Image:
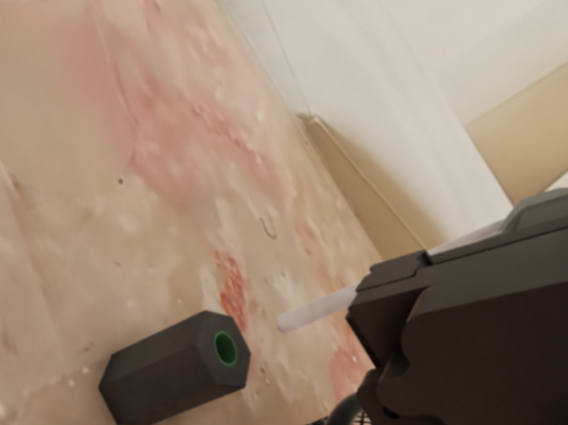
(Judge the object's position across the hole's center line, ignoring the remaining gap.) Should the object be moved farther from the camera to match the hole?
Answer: No
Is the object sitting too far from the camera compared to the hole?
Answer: Yes
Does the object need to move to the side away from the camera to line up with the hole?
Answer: No
